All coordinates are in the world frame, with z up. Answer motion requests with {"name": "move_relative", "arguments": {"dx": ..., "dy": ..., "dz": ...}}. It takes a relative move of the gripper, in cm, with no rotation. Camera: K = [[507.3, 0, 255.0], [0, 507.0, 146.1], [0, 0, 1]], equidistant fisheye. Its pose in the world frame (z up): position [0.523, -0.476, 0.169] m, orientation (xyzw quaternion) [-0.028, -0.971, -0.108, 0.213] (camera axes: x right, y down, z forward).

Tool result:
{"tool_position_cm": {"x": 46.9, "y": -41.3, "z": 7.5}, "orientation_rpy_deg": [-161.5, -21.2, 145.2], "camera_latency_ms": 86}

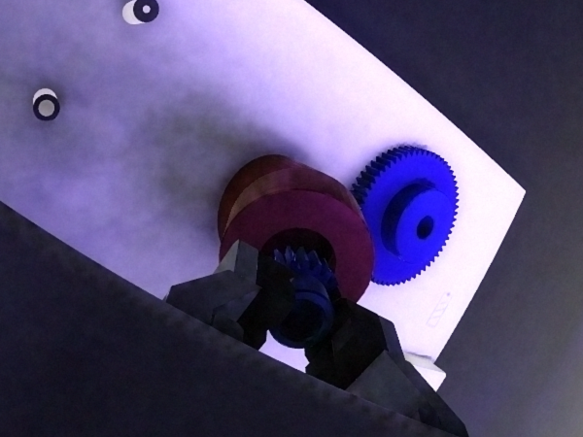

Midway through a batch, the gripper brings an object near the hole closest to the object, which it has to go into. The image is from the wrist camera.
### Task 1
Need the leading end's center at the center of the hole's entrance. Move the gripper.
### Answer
{"name": "move_relative", "arguments": {"dx": -1.1, "dy": 0.3, "dz": -1.7}}
